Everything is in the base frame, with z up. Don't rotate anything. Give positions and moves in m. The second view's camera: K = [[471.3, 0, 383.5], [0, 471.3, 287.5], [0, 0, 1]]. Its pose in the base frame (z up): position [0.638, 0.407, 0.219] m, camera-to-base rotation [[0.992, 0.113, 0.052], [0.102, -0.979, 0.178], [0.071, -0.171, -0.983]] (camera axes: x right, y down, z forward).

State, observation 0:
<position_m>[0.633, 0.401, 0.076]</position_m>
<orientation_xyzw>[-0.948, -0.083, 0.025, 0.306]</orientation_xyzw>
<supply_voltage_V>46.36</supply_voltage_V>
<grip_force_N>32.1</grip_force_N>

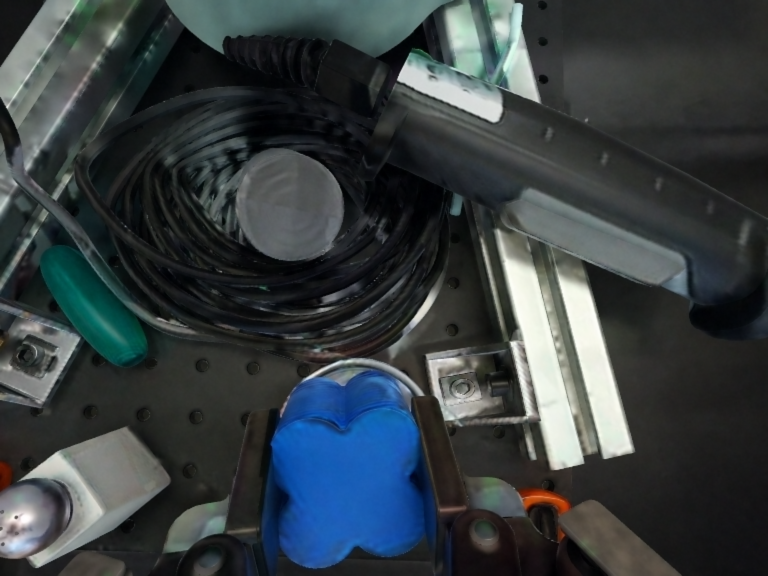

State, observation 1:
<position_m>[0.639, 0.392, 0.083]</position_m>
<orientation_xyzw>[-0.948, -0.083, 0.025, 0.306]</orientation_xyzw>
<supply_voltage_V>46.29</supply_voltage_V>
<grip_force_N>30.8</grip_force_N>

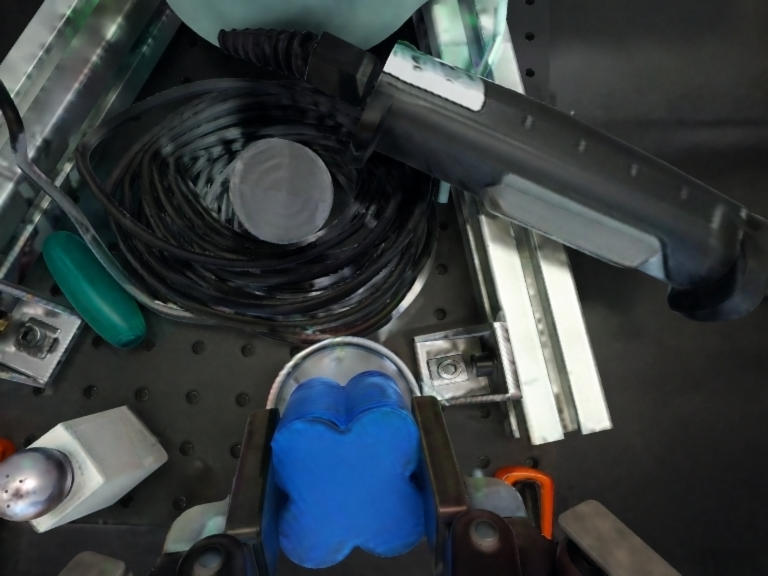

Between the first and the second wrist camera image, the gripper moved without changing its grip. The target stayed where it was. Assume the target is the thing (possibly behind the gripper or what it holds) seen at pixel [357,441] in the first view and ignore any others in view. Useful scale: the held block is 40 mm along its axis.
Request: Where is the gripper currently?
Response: [0.639, 0.392, 0.083]
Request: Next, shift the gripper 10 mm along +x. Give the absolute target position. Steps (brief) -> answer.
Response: Now at [0.639, 0.392, 0.083]
Move by [0.010, 0.000, 0.000]
x: 0.639 + 0.010 = 0.649
y: 0.392 + 0.000 = 0.392
z: 0.083 + 0.000 = 0.083
=> [0.649, 0.392, 0.083]
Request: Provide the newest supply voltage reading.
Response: 46.29 V
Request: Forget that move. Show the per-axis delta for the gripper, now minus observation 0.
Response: [0.006, -0.009, 0.007]
